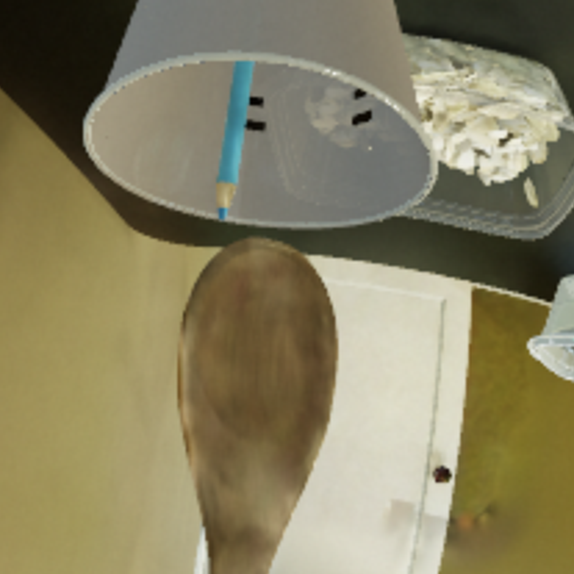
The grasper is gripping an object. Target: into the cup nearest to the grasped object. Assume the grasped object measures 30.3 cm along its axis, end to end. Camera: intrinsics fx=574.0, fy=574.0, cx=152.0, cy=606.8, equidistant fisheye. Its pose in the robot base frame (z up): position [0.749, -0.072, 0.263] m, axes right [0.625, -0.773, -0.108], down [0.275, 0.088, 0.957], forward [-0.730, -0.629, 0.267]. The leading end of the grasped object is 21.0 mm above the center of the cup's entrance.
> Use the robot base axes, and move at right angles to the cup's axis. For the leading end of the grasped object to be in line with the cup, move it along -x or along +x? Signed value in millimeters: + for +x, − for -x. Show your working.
Move right ≈ -4.8 mm, along [0.74, -0.68, 0.00]
Move farther from the camera ≈ -13.0 mm, along [-0.68, -0.74, 0.00]
x: -4.8 × 0.74 + -13.0 × -0.68 = 5.3 mm
Final answer: 5.3
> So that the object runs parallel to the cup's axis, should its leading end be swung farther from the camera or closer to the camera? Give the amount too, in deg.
7° closer
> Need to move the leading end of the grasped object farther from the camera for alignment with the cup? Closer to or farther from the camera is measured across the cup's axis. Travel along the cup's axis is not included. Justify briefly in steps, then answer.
Leading end at [269, 242], cup at [259, 161]
Gap along the axis ≈ 21.0 mm
Pushed straight in, it lands at [274, 183]
Its miss has a component of 19.8 px farther from the camera
Scale that way ≈ 1.52 px/mm
Offset = 19.8 / 1.52 = 13.0 mm
Final answer: no
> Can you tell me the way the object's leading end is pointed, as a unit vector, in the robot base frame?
[-0.12, -0.07, -0.99]
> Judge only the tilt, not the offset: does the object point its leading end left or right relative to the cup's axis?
left
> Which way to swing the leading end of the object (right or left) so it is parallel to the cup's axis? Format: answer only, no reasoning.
right
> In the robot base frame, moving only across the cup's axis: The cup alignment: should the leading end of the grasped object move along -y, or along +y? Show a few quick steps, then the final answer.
Move right ≈ -4.8 mm, along [0.74, -0.68, 0.00]
Move farther from the camera ≈ -13.0 mm, along [-0.68, -0.74, 0.00]
y: -4.8 × -0.68 + -13.0 × -0.74 = 12.9 mm
Final answer: +y
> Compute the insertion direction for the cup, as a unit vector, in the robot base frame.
[0.00, 0.00, -1.00]
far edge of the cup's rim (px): [256, 223]
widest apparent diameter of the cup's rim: 342 px
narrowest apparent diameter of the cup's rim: 160 px
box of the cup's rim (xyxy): [89, 62, 430, 226]
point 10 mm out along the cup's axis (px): [256, 190]
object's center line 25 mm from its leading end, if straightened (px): [261, 320]
